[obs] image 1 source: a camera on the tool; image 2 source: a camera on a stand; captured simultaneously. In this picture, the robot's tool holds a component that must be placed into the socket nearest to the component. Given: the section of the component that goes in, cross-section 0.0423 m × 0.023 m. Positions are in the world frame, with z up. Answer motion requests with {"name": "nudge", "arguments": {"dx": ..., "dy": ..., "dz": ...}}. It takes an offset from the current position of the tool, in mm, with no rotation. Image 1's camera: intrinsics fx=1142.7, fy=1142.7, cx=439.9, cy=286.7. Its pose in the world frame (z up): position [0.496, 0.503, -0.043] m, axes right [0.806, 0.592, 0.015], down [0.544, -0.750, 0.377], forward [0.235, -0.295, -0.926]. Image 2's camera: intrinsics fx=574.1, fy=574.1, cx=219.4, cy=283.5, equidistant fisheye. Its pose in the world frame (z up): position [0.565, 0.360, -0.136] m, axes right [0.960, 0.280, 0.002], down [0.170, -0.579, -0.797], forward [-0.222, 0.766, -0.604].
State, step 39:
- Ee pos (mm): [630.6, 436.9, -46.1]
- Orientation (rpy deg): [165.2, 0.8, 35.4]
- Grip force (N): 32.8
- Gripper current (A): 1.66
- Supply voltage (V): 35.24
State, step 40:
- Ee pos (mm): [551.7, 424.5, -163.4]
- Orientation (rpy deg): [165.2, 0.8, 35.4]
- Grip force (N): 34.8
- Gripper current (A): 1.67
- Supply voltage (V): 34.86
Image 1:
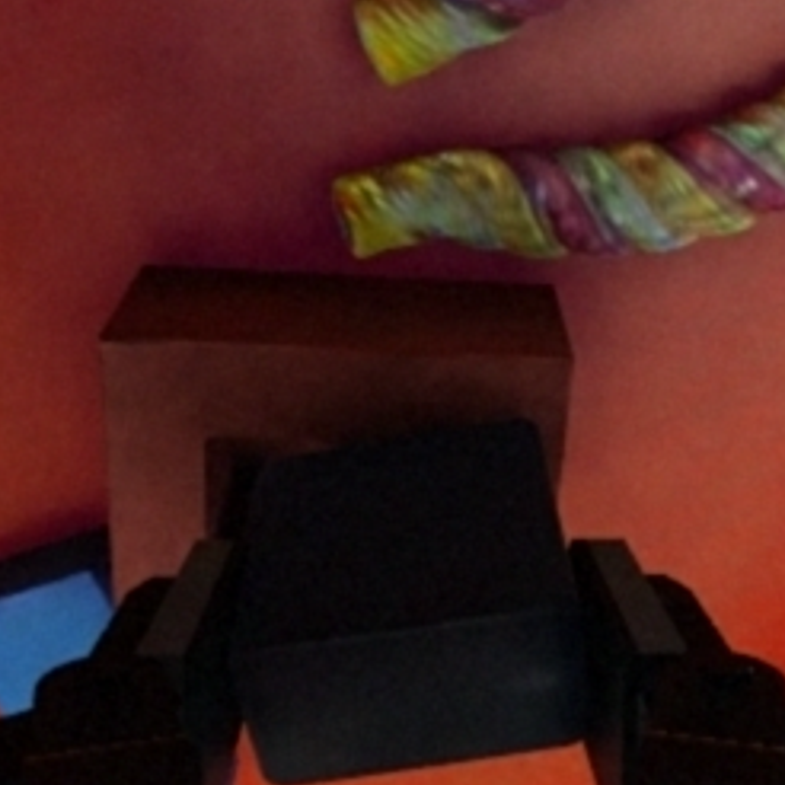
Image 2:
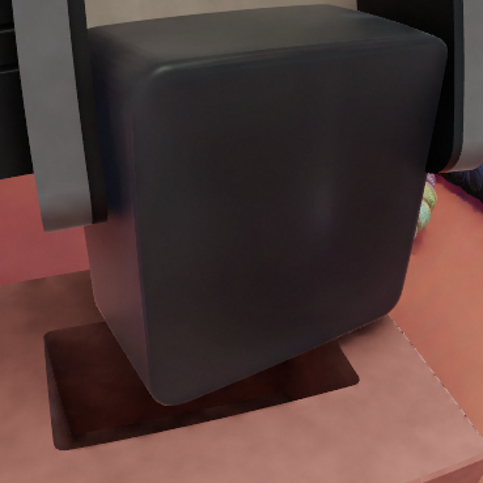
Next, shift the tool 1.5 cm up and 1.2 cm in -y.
{"name": "nudge", "arguments": {"dx": 0.0, "dy": -12.0, "dz": 15.0}}

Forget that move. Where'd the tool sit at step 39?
[630.6, 436.9, -46.1]

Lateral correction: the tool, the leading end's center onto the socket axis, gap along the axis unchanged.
{"name": "nudge", "arguments": {"dx": -6.1, "dy": -9.1, "dz": 0.0}}
